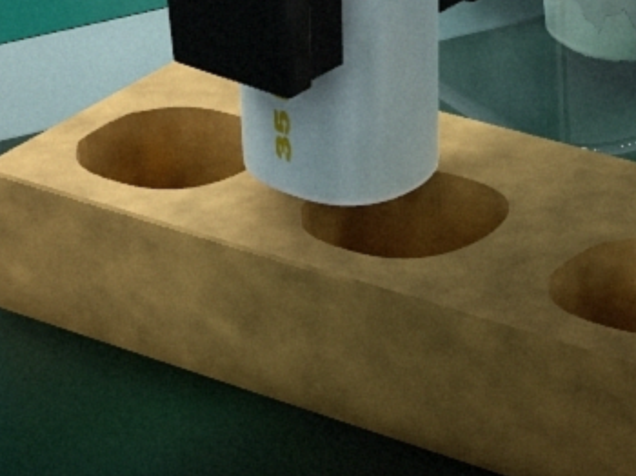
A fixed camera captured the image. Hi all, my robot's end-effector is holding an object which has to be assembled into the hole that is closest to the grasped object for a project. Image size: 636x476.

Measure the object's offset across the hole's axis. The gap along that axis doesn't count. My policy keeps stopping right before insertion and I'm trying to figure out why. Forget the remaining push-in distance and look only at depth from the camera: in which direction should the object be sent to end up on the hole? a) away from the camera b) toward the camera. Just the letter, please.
b
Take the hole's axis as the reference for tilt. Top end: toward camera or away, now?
toward
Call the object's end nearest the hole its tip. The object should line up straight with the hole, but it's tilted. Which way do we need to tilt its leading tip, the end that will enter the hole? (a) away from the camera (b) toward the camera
b
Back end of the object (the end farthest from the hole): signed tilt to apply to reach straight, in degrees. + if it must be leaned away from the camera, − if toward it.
2.0°
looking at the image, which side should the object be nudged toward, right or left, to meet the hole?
right
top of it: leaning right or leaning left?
right
